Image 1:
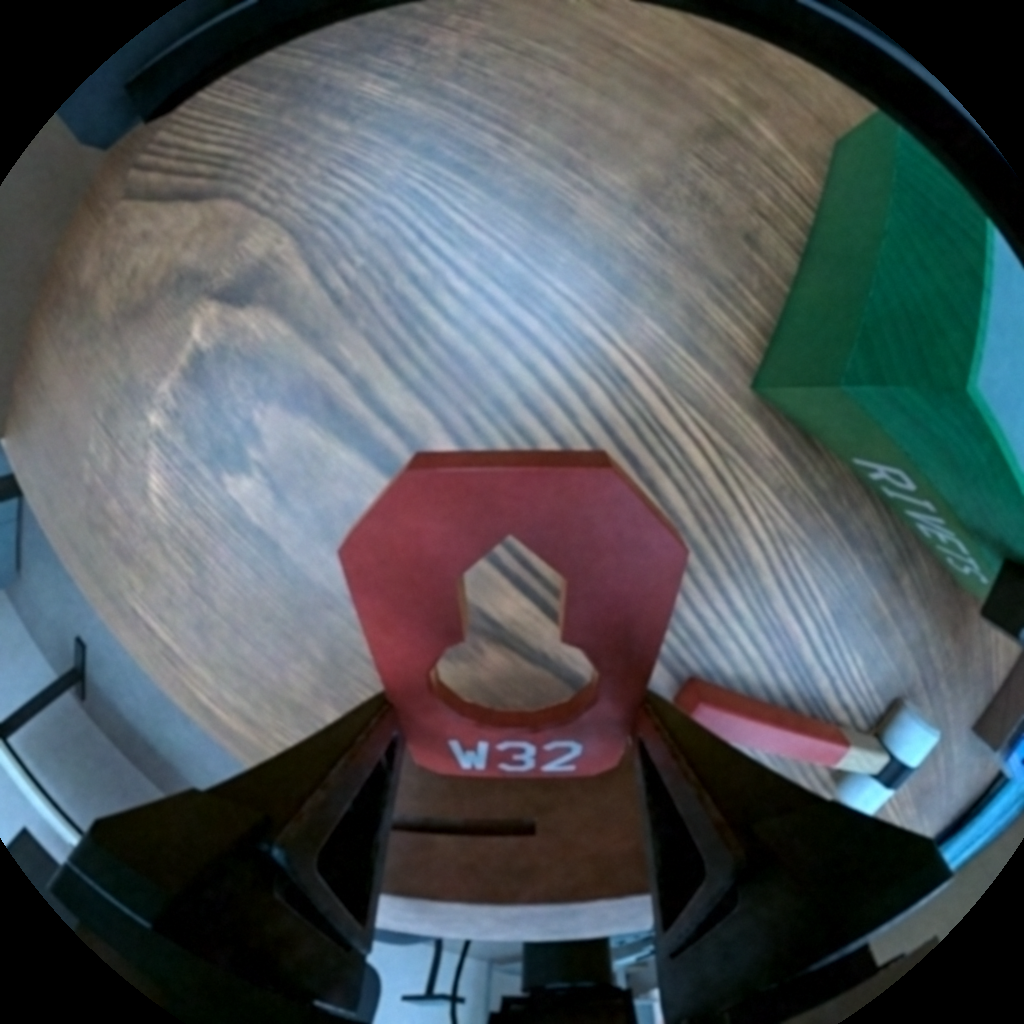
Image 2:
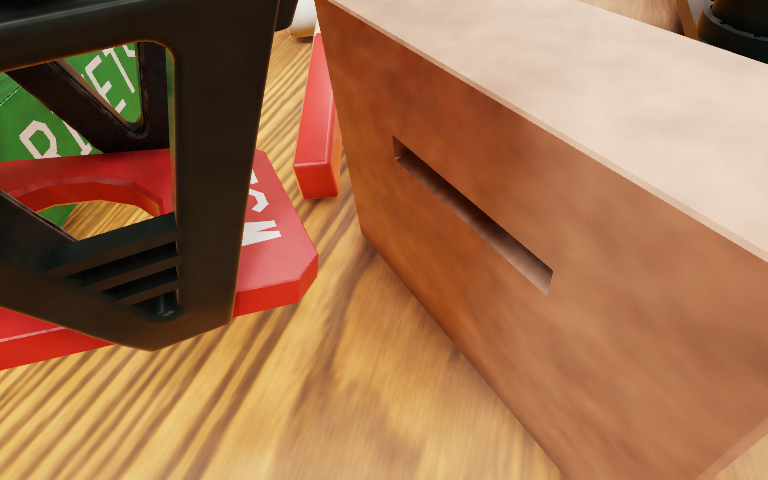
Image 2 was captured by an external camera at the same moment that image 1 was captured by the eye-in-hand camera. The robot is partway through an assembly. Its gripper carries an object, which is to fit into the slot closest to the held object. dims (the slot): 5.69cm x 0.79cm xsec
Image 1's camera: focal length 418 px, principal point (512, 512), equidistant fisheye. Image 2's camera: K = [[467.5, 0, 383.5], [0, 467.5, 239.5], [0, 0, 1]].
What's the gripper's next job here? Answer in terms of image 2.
Tilt the object's rear end 16 degrees toward the bottom of the picture and 7 degrees to the far side, pivoting on its leading end. Shift the object 17 mm toward the bottom of the picture and 19 mm to the near side. Then guide it straight in.
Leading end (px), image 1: (516, 766)
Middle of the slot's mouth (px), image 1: (452, 826)
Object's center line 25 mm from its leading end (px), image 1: (515, 725)
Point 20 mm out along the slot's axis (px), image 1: (440, 794)
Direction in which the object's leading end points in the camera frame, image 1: [0.02, 0.86, 0.51]
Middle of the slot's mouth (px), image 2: (458, 204)
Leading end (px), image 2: (288, 207)
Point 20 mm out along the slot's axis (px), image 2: (383, 242)
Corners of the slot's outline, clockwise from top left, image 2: (392, 134), (553, 270), (547, 296), (394, 159)
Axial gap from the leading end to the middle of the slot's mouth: 33 mm
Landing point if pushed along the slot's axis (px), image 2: (400, 156)
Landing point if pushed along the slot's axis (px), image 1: (526, 824)
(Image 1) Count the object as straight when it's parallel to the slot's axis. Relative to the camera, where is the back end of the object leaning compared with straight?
Toward the camera
